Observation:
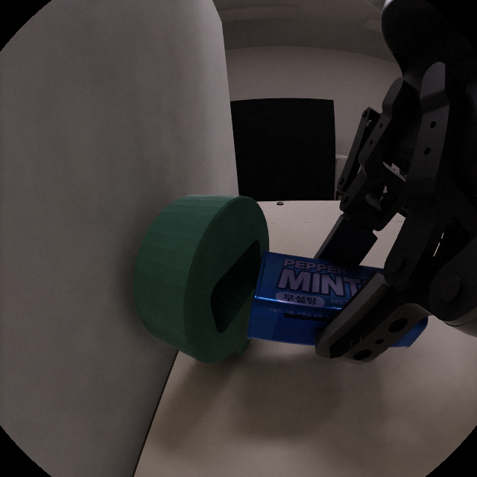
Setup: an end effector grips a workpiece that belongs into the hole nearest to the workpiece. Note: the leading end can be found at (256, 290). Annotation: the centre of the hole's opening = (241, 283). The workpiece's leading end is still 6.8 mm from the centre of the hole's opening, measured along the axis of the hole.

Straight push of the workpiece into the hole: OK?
No. Swing the workpiece's rear end 3° toward the bottom of the picture and 16° nearer to the camera, pivoting on its leading end. Move the workpiece 1 mm toward the top of the picture and 2 mm nearer to the camera. Then slide it straight in.
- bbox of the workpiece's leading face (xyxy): [245, 250, 263, 338]
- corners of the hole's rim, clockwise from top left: (259, 235), (261, 277), (219, 339), (207, 292)
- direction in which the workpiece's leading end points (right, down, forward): [-0.98, -0.15, 0.16]
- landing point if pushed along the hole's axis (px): (242, 287)
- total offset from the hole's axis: 2 mm
